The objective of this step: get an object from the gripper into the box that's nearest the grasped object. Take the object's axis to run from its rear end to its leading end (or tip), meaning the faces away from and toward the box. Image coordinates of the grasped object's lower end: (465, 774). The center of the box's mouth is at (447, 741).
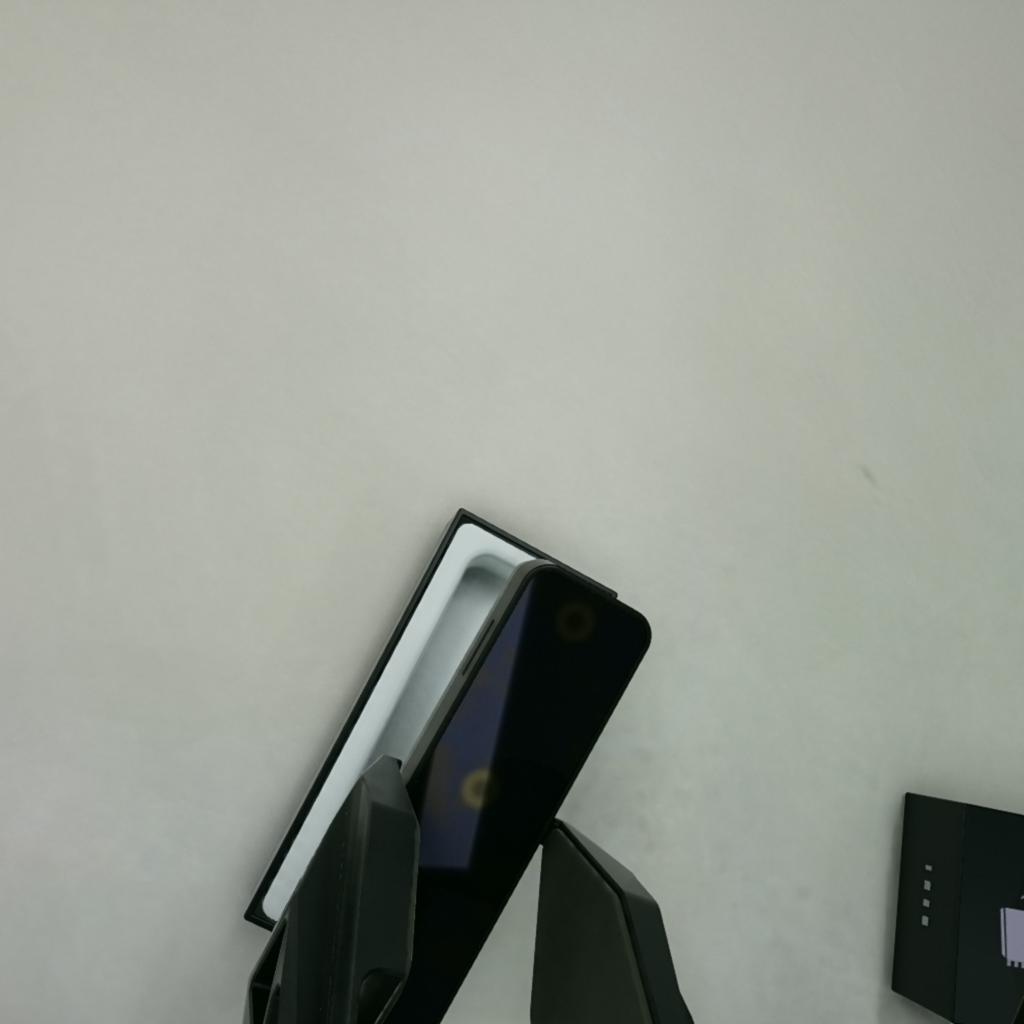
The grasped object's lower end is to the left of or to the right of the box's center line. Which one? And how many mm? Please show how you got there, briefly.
Leading end at (465, 774), box at (447, 741)
Gap along the axis ≈ 33.9 mm
Pushed straight in, it lands at (440, 758)
Its miss has a component of 7.0 px to the left
Scale that way ≈ 4.23 px/mm
Offset = 7.0 / 4.23 = 1.7 mm
Final answer: Left, 1.7 mm
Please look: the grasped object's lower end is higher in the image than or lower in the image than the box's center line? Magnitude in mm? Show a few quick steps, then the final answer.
Leading end at (465, 774), box at (447, 741)
Gap along the axis ≈ 33.9 mm
Pushed straight in, it lands at (440, 758)
Its miss has a component of 16.5 px toward the bottom of the picture
Scale that way ≈ 4.43 px/mm
Offset = 16.5 / 4.43 = 3.7 mm
Final answer: Lower, 3.7 mm
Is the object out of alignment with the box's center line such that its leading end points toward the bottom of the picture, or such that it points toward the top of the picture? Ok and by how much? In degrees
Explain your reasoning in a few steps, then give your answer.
Leading end at (465, 774)
10 mm back along its center line: (474, 795)
If it were straight, that would be at (475, 780)
The difference has a component of 14.9 px toward the bottom of the picture
At about 5.76 px/mm, that's 14.9 / 5.76 = 2.6 mm
Its rear end leans asin(2.6 / 10) = 15° that way, so its leading end points toward the top of the picture
Final answer: Up, 15°
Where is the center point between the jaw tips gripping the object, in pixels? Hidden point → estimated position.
(472, 798)
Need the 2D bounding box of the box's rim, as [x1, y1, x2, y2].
[294, 547, 578, 957]
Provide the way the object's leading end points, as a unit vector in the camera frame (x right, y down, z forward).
[-0.21, -0.06, 0.98]
